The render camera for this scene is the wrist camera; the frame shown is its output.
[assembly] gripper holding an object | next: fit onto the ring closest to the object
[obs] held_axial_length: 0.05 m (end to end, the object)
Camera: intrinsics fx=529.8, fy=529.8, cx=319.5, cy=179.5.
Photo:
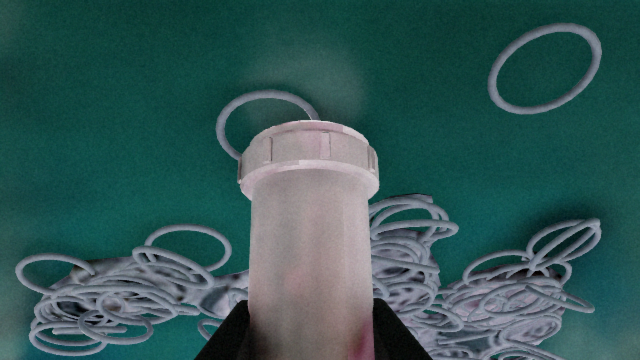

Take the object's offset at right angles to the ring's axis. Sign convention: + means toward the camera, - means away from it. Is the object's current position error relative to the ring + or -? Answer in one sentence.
The error is +.

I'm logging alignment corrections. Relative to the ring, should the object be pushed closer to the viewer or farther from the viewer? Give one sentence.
It should be pushed farther from the viewer.

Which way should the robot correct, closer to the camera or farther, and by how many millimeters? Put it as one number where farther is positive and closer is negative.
+1 mm

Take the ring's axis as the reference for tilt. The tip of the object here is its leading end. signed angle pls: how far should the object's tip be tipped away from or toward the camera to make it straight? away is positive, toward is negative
+19°

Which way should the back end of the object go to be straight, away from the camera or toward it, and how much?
Toward the camera, 19 degrees.

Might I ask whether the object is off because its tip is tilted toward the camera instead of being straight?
Yes

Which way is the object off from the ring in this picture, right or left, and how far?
Right, 9 mm

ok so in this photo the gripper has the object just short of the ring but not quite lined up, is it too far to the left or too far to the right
too far to the right

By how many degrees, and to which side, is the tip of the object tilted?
3° to the right

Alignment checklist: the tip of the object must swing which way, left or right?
left

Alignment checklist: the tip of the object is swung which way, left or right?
right
